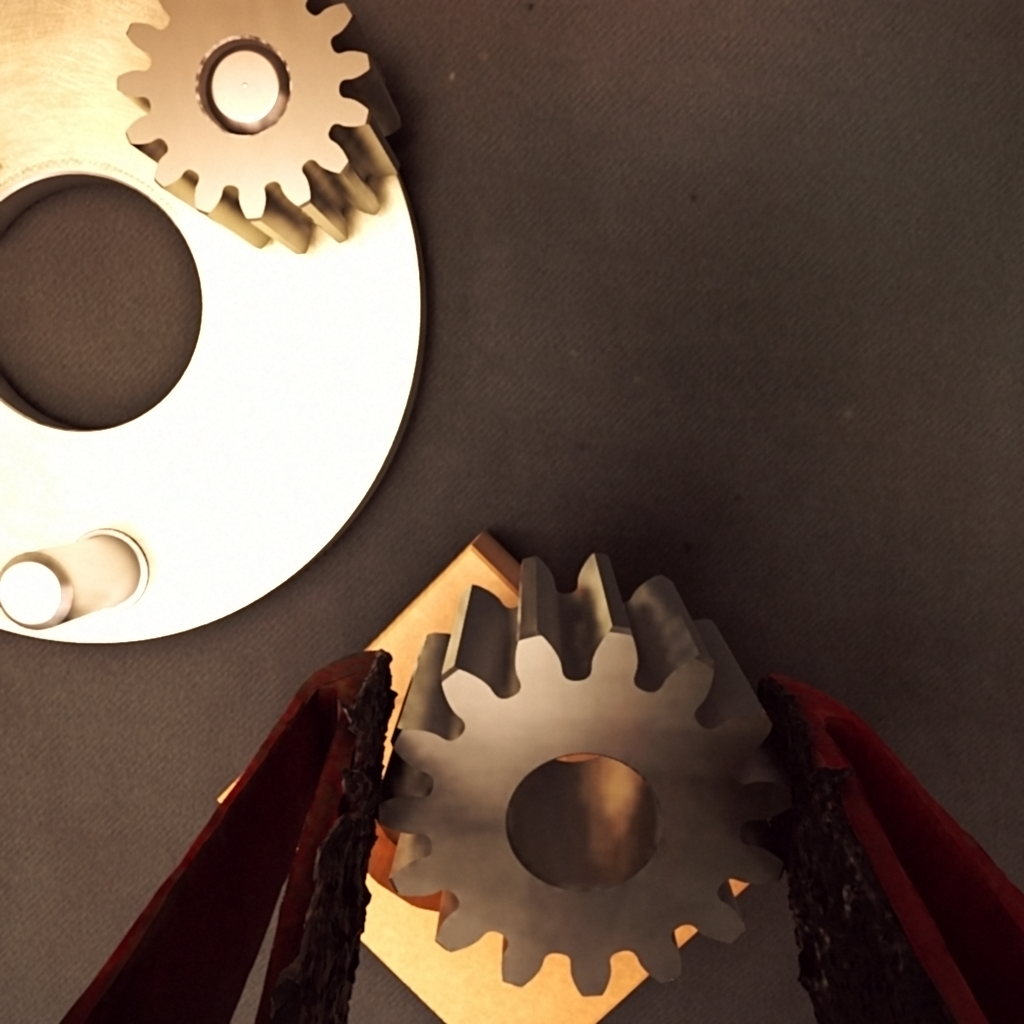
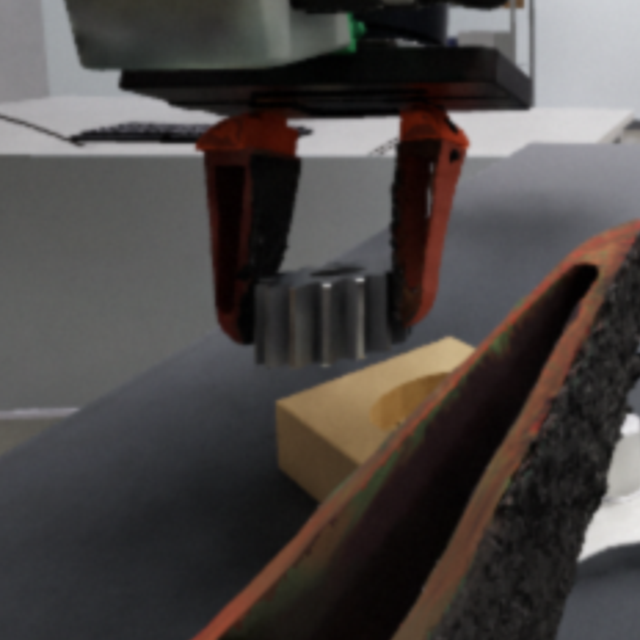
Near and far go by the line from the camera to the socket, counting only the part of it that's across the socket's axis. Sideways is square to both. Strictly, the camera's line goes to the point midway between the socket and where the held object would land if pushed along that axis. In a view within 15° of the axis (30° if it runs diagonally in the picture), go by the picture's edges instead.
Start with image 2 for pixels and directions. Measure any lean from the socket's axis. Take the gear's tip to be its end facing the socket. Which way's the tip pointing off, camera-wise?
Toward the camera.
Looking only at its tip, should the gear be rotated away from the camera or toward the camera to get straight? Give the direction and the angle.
Away from the camera, 9.0°
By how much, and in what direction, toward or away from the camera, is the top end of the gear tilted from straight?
9.0° away from the camera
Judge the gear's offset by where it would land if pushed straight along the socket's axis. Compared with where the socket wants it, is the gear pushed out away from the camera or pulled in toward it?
Pulled in
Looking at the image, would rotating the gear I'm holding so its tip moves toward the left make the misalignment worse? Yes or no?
Yes
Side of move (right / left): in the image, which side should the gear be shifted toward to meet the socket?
Right
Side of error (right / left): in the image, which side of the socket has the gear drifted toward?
Left
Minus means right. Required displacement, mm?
-29.0 mm
